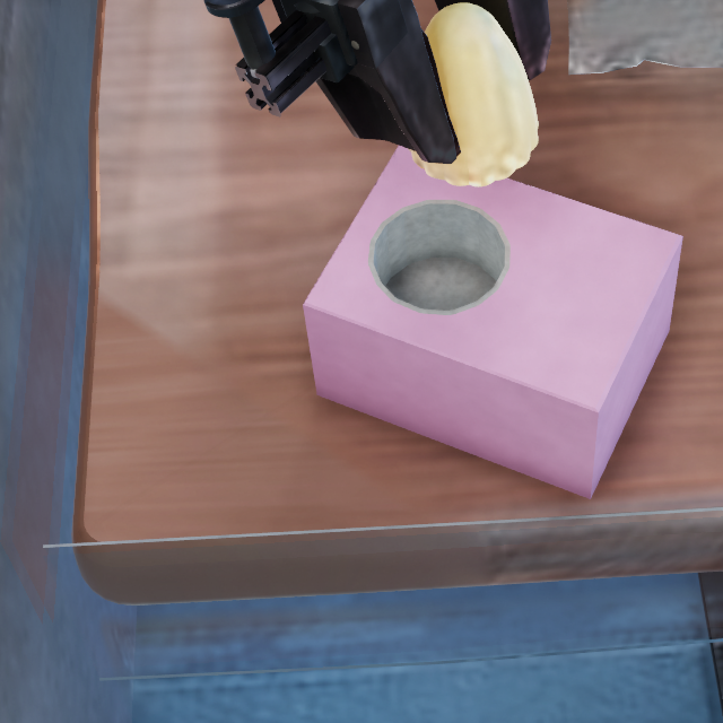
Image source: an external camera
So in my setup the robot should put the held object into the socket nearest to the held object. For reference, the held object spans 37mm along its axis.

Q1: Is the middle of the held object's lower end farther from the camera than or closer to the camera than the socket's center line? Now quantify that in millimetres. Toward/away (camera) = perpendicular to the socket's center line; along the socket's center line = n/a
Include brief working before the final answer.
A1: Bottom at x=472, y=139, socket at x=439, y=256
Gap along the axis ≈ 28.5 mm
Pushed straight in, it lands at x=473, y=214
Its miss has a component of 40.1 px farther from the camera
Scale that way ≈ 3.25 px/mm
Offset = 40.1 / 3.25 = 12.3 mm
Answer: Farther, 12.3 mm
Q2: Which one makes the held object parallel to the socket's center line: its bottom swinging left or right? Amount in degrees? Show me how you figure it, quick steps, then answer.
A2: Bottom at x=472, y=139
30 mm back along its center line: x=463, y=43
If it were straight, that would be at x=471, y=49
The difference has a component of 7.3 px left
At about 4.57 px/mm, that's 7.3 / 4.57 = 1.6 mm
Its tail end leans asin(1.6 / 30) = 3° that way, so its bottom points right
Answer: Left, 3 degrees
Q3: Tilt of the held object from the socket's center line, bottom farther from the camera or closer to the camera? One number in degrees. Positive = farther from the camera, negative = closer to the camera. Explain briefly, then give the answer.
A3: If it were straight, the held object would be seen about 40° from end-on
It's seen about 44° from end-on
Its tail end leans 44 - 40 = 4° farther from the camera, so its bottom points closer to the camera
Answer: -4
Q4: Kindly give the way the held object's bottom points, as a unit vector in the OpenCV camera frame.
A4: [0.12, 0.60, 0.79]
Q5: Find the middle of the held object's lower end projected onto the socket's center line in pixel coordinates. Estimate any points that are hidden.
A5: x=435, y=181
